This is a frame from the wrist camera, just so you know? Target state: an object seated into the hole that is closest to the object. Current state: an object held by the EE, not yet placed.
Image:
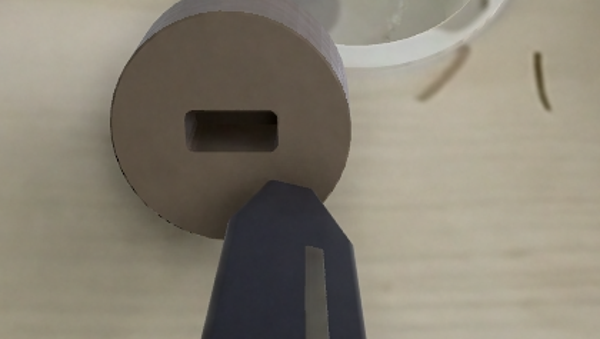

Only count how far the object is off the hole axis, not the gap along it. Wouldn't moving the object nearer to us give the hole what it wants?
Yes
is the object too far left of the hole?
no
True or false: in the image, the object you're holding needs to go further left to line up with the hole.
True
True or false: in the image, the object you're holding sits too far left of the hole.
False
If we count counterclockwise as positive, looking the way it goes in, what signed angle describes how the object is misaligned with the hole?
-15°
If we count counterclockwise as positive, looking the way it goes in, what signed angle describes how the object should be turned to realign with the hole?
15°
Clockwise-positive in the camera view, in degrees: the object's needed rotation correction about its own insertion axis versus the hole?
-15°
